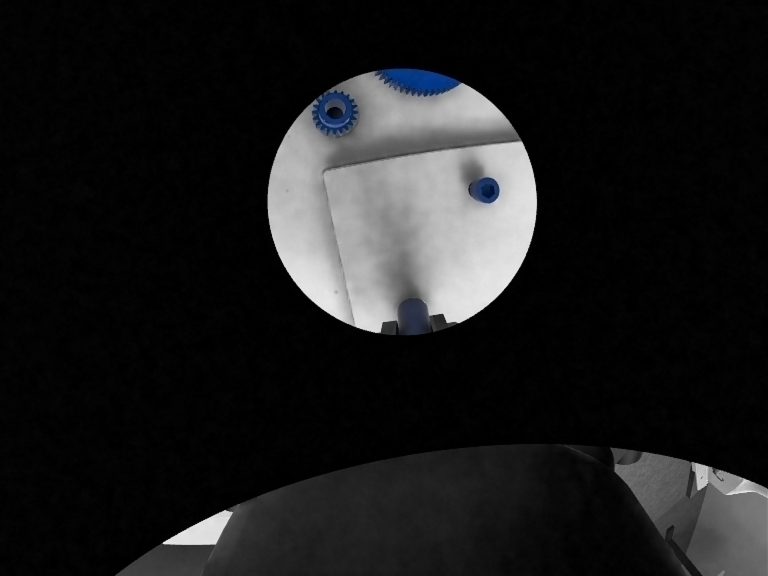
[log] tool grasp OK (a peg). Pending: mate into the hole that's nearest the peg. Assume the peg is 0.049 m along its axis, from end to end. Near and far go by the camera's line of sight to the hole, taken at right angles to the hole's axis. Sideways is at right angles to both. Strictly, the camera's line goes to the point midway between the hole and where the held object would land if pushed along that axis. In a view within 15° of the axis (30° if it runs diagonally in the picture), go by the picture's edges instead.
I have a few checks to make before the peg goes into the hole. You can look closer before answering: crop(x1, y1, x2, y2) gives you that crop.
crop(370, 270, 470, 370)
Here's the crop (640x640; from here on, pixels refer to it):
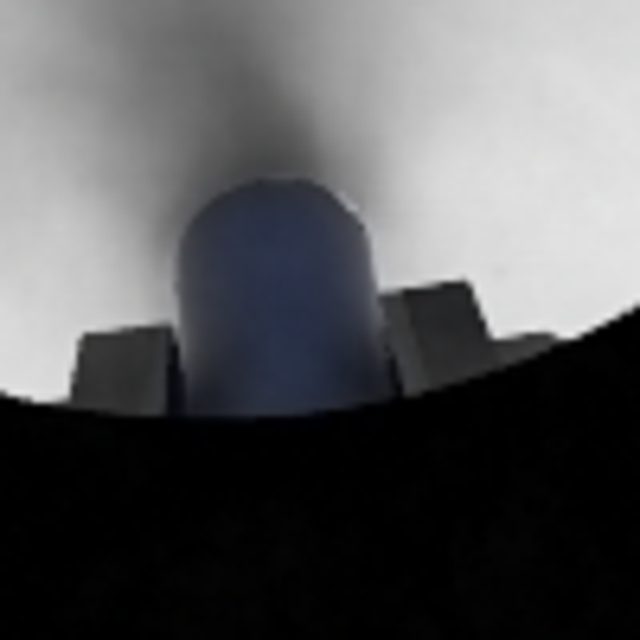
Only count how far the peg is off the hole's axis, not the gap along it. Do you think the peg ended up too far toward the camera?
Yes
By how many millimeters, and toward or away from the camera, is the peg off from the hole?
2 mm toward the camera.
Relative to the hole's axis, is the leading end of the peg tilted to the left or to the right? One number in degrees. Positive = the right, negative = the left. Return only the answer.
12
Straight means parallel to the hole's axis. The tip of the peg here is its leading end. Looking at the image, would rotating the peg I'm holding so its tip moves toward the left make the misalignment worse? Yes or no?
No
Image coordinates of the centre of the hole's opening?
(274, 274)
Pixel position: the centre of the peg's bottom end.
(273, 263)
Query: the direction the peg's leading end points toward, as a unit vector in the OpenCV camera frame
[0.01, -0.45, 0.89]
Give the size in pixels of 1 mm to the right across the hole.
12.0
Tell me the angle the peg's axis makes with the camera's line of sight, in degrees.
31
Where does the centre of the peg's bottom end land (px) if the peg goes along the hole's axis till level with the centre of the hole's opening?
(266, 252)
